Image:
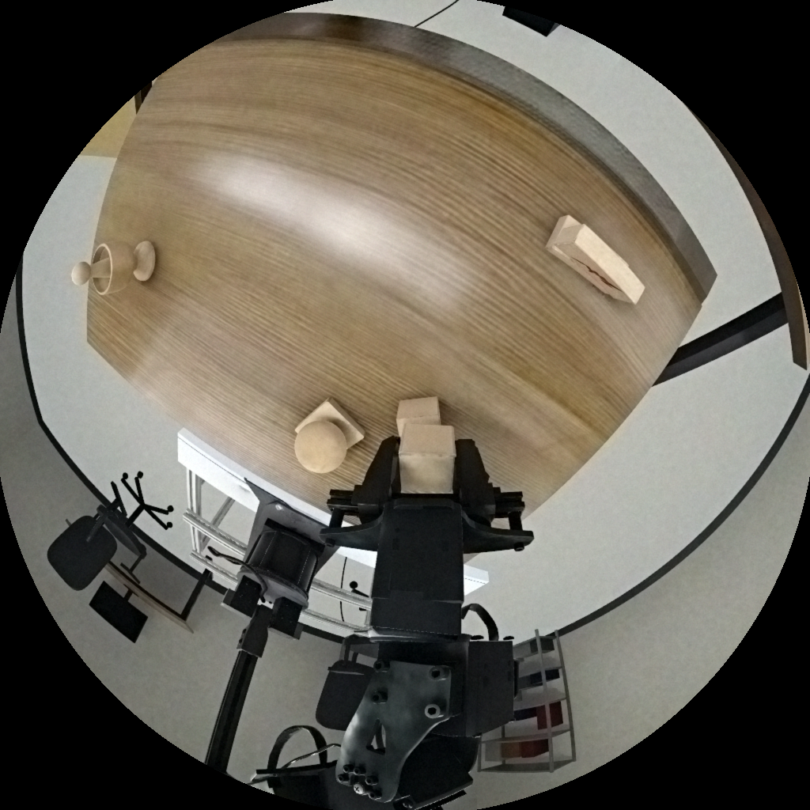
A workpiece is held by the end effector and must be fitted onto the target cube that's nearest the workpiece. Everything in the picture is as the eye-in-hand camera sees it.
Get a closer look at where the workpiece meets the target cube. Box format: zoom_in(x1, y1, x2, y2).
zoom_in(350, 380, 490, 520)
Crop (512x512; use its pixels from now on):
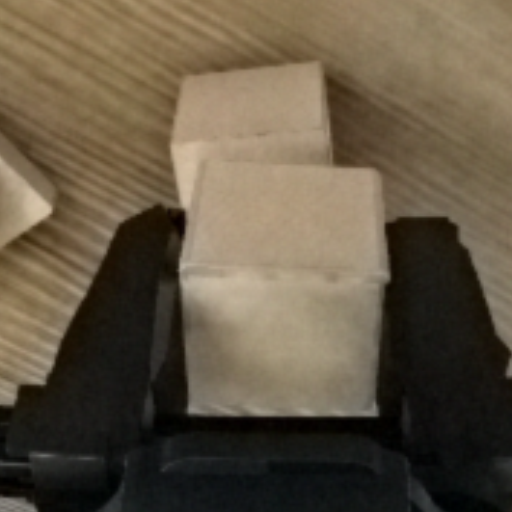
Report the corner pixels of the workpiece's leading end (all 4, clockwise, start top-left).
(198, 157), (385, 167), (365, 307), (195, 297)
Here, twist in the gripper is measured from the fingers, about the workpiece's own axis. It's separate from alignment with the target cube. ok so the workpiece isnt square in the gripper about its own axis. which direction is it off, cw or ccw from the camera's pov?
cw
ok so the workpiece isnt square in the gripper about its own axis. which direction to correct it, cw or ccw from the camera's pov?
ccw
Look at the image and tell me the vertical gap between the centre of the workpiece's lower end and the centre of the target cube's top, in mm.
21.1 mm
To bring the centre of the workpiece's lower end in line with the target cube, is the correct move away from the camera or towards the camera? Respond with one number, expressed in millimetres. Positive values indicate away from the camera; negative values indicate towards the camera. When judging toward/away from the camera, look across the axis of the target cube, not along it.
+6.3
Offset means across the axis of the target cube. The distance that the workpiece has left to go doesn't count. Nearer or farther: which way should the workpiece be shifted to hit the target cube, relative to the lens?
Farther
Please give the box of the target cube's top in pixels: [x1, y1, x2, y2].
[167, 126, 341, 265]
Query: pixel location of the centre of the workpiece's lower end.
(286, 236)
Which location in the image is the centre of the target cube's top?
(256, 199)
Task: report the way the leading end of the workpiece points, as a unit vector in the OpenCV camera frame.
[0.09, -0.48, 0.87]
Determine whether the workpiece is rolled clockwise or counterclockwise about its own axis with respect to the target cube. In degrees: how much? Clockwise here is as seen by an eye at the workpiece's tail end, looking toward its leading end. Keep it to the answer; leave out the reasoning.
clockwise, 11 degrees
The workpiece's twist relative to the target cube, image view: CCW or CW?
CW
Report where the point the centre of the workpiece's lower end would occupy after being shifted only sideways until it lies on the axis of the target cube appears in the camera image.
(253, 264)
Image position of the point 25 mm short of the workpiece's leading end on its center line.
(282, 331)
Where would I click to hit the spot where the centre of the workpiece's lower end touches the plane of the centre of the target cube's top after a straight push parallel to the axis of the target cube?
(286, 172)
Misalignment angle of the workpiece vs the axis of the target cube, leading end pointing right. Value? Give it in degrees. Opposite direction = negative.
+1
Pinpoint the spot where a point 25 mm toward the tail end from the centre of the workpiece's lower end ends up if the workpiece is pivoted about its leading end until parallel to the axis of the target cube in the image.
(284, 328)
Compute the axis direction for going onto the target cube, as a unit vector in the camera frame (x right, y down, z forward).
[0.07, -0.46, 0.88]
